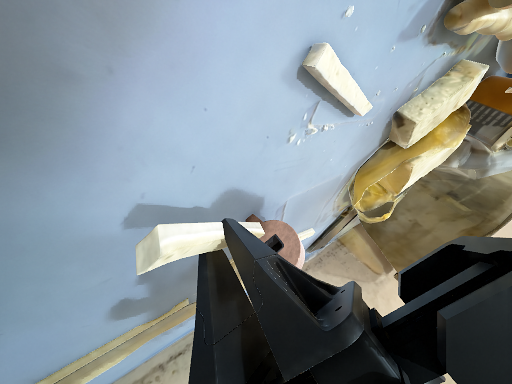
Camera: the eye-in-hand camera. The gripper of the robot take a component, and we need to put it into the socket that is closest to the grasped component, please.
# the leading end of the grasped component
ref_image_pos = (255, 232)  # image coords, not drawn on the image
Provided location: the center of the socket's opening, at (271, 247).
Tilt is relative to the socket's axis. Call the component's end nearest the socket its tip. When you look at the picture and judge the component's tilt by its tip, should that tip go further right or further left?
The tip should go further left.

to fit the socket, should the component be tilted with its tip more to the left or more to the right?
left

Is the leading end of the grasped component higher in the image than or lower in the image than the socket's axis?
Higher

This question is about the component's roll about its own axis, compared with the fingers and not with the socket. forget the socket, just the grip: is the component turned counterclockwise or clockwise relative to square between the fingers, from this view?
clockwise

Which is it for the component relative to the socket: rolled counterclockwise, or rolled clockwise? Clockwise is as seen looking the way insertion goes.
Clockwise

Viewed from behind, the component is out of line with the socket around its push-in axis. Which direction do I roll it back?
Counterclockwise

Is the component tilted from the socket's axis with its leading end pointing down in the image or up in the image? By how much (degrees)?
17° up

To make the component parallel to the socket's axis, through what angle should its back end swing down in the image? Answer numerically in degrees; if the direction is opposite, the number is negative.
-17

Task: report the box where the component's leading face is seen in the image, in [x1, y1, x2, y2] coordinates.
[245, 221, 266, 243]

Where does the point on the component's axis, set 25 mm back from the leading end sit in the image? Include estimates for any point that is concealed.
(241, 234)

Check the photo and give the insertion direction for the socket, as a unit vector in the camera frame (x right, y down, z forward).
[0.31, 0.43, 0.84]

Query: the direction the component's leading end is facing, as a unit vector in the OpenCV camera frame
[0.42, 0.13, 0.90]

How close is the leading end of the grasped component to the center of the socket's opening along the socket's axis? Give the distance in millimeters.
Unclear from this far: roughly 30 to 50 mm. A closer look would help.

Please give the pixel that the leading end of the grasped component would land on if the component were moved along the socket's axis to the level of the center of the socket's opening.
(266, 241)

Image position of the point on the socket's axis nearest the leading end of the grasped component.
(261, 238)
